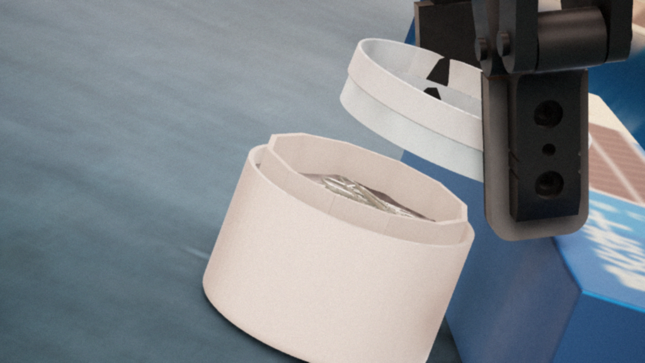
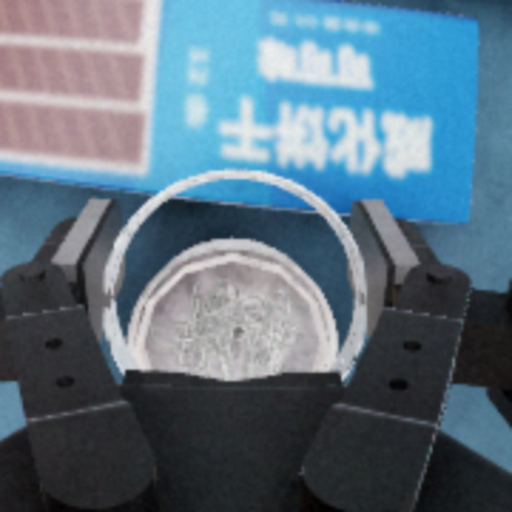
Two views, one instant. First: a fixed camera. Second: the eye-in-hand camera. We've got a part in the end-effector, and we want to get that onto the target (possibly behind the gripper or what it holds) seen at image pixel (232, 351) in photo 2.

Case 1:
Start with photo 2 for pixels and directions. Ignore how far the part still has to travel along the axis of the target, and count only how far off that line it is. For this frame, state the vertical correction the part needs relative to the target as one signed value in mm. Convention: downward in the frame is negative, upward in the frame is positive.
-16.2 mm

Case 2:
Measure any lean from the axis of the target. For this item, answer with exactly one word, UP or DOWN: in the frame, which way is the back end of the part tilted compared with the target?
UP

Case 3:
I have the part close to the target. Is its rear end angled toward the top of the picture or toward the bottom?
Top

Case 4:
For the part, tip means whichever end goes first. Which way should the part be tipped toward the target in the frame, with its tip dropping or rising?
rising
